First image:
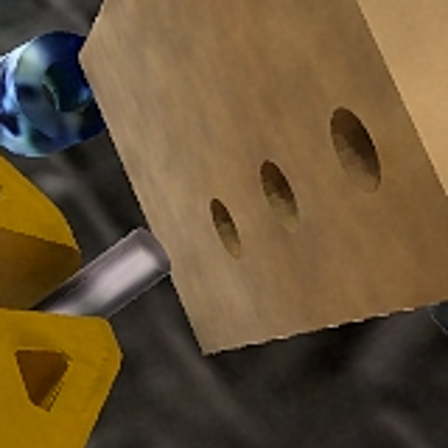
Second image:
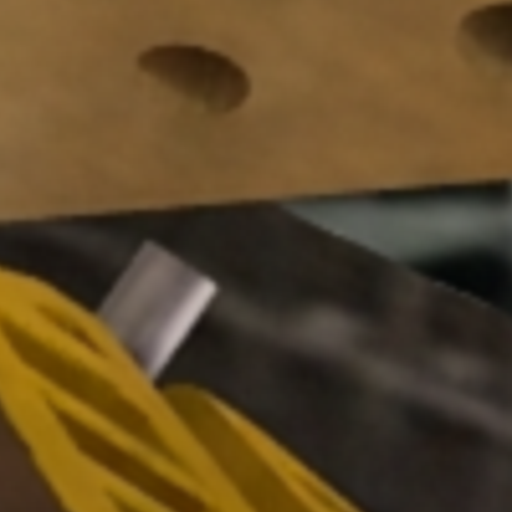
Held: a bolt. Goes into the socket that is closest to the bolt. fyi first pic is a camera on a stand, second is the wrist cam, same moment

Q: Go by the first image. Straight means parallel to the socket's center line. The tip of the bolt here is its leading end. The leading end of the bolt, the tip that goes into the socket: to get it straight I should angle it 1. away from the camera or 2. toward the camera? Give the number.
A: 1
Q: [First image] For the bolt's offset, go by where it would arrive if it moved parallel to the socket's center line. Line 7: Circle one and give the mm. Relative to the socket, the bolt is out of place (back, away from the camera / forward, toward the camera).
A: Forward, toward the camera, 3 mm
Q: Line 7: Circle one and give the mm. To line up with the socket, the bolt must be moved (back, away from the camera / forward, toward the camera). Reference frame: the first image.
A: Back, away from the camera, 3 mm
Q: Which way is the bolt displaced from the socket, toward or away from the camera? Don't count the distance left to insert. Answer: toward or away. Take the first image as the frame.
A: toward
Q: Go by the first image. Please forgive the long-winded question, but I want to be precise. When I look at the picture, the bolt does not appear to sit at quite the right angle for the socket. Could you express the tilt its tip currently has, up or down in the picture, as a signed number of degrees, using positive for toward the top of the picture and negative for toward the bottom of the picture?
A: +12°
